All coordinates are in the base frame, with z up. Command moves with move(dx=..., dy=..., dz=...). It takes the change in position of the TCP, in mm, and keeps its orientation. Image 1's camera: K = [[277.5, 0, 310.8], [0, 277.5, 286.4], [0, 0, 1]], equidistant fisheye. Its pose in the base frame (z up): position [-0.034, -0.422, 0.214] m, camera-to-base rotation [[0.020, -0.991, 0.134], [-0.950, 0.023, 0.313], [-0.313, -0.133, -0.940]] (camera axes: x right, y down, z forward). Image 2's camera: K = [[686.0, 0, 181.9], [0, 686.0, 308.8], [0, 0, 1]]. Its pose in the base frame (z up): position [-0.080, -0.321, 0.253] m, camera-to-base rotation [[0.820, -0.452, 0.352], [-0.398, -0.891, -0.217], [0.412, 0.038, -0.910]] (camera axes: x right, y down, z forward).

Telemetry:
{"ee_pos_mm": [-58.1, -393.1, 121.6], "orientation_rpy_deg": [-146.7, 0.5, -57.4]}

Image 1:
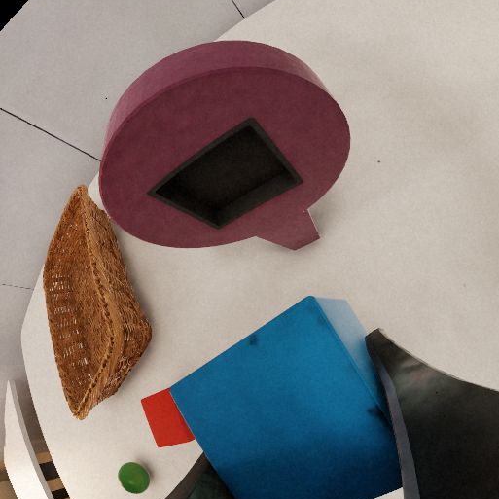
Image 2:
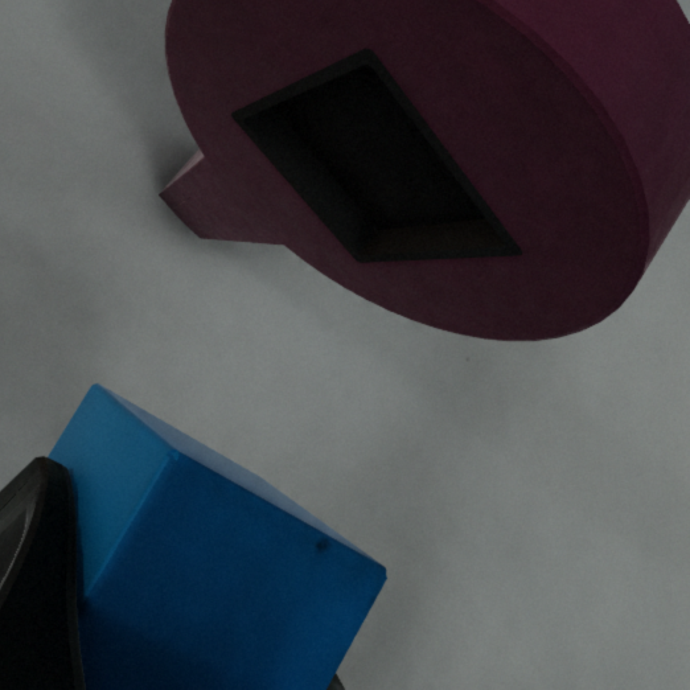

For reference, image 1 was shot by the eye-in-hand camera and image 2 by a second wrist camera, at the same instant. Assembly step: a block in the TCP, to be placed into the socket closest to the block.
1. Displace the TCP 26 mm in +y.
move(dx=0.0, dy=26.0, dz=0.0)

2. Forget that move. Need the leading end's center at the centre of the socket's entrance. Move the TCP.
move(dx=70.5, dy=34.9, dz=-20.0)
